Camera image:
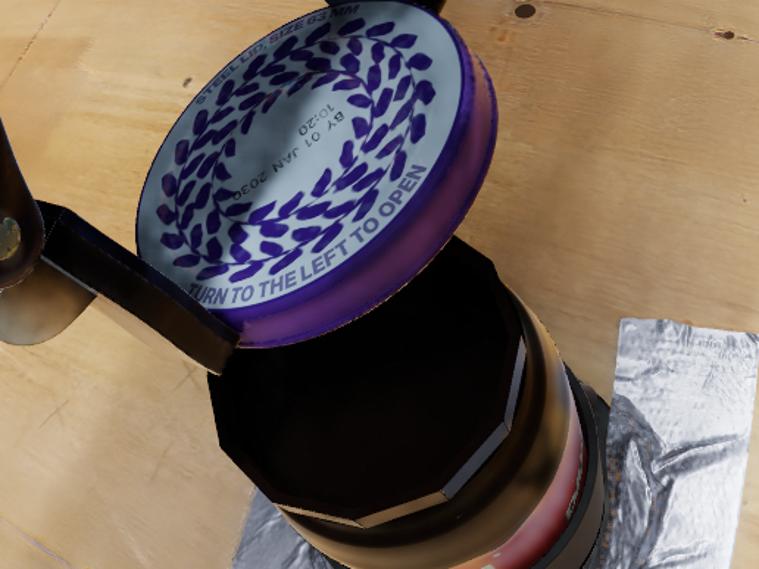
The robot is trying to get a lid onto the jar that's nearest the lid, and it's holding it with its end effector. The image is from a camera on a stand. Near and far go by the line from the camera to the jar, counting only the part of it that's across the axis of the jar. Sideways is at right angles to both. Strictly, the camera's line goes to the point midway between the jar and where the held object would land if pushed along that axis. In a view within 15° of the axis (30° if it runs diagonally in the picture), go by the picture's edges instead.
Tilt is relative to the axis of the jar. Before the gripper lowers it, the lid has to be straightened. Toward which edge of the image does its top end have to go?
Right

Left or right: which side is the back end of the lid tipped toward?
Left

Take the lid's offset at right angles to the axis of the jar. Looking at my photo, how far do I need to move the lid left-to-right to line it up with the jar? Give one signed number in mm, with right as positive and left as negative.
-13.3 mm

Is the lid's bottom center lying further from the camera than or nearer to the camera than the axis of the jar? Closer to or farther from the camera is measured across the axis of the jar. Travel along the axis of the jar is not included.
Further

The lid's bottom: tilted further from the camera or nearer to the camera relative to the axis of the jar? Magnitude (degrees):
Nearer, 11°

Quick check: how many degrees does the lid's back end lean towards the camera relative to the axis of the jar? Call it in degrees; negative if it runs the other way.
-11
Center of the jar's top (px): [354, 355]
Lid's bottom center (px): [315, 171]
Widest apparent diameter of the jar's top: 326 px
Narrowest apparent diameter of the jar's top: 285 px
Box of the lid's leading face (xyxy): [163, 28, 500, 349]
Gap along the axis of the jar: 25.6 mm
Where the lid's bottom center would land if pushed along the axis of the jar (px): [362, 245]
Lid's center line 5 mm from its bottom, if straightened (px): [304, 154]
